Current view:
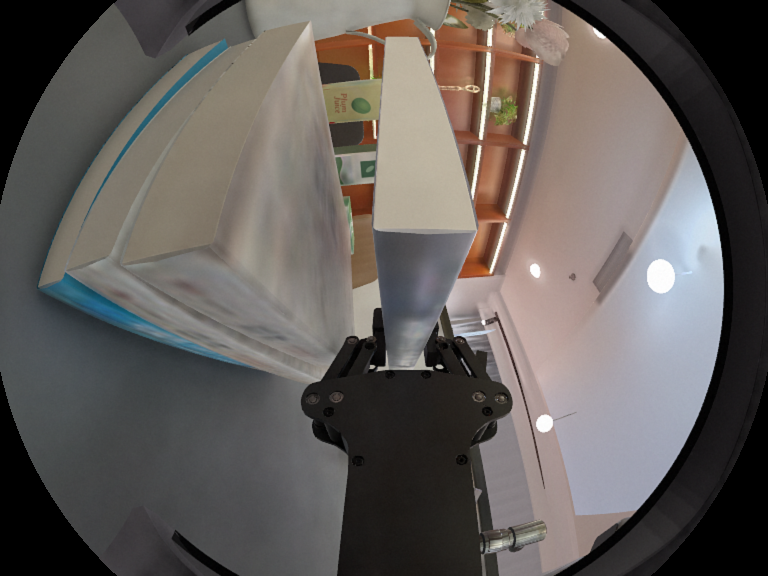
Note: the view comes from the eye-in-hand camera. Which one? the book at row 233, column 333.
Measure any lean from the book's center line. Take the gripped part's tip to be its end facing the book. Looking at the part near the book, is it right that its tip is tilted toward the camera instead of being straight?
No
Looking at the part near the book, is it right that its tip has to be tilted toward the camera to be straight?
Yes
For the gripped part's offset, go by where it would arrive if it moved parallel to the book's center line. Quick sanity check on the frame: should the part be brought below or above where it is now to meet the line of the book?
Above
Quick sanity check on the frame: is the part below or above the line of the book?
Below
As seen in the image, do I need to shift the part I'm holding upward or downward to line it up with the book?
upward
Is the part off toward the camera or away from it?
away
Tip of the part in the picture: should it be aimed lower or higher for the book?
lower
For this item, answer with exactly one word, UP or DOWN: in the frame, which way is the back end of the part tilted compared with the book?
DOWN
